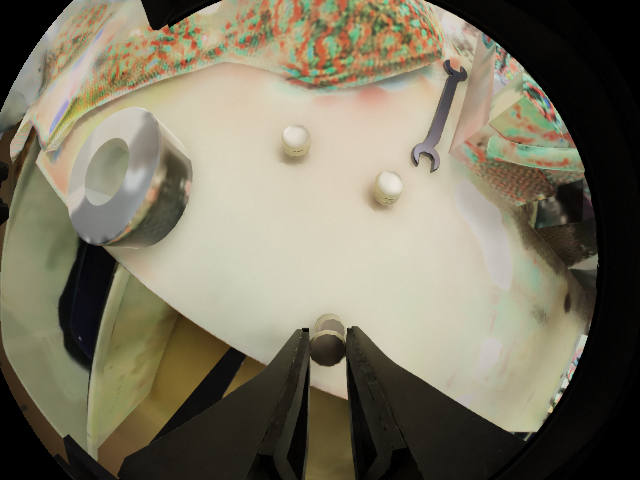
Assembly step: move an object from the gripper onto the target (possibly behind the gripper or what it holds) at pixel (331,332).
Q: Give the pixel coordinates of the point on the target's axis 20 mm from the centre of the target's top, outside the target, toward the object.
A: (336, 345)
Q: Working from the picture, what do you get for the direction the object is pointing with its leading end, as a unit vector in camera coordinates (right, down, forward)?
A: [0.02, 0.19, 0.98]
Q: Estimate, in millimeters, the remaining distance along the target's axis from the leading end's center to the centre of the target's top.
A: 21 mm
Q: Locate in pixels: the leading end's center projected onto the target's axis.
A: (336, 346)
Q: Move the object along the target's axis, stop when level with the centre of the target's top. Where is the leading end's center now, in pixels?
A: (323, 332)
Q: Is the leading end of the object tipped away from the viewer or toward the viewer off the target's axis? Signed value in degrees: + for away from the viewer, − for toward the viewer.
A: 7
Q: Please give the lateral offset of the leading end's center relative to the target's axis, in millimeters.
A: 4
